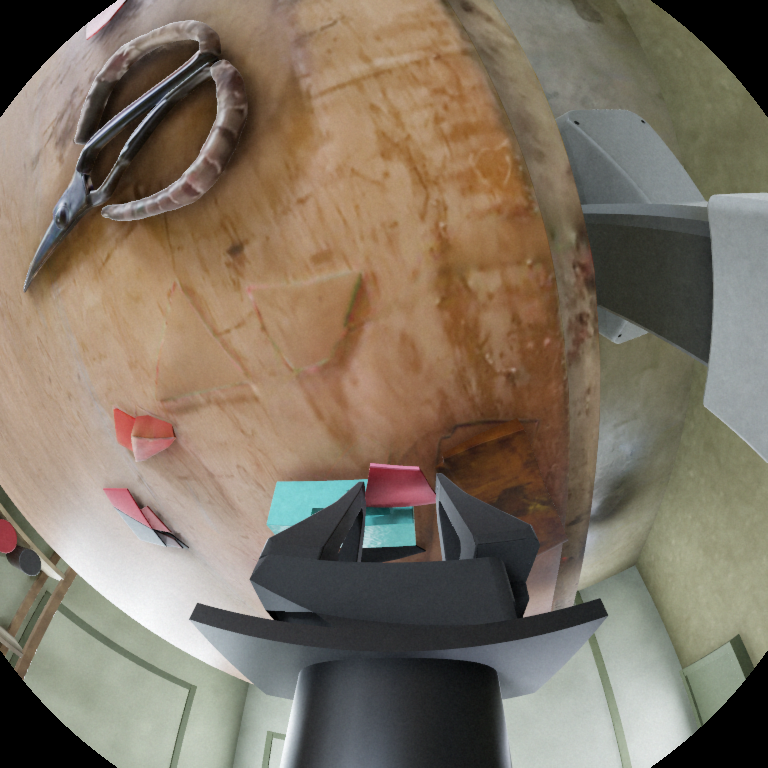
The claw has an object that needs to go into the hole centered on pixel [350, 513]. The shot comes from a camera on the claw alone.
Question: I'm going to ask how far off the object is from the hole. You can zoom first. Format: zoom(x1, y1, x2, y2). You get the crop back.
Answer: zoom(210, 310, 530, 630)
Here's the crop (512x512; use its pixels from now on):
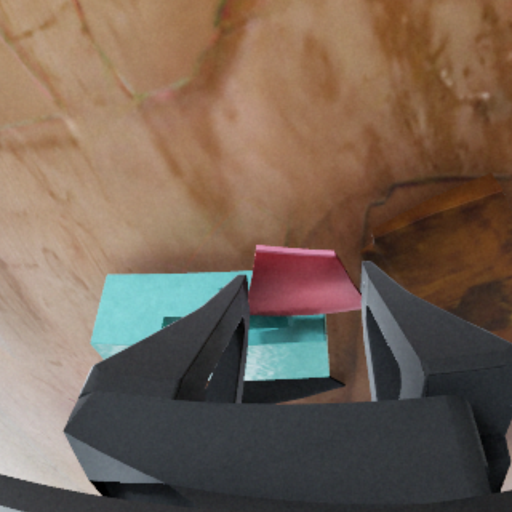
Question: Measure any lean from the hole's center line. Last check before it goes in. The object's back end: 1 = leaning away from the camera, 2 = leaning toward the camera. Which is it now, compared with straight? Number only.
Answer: 2
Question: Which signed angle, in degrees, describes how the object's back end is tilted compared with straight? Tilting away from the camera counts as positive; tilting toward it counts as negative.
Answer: -11°
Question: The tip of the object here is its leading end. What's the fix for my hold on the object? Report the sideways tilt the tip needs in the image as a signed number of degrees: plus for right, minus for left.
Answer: -4°
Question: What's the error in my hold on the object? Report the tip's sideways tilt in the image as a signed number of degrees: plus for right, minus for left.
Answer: 4°
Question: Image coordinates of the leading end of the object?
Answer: (306, 312)
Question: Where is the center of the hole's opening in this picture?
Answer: (225, 325)
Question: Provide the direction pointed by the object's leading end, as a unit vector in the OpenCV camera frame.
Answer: [0.13, 0.64, 0.76]
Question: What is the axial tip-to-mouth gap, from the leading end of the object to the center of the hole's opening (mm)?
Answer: 4.4 mm
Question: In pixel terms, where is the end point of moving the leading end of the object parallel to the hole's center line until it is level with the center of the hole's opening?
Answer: (307, 318)
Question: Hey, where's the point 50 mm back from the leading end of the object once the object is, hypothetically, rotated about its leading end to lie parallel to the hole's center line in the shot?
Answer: (292, 219)
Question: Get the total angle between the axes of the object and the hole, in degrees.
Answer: 11°
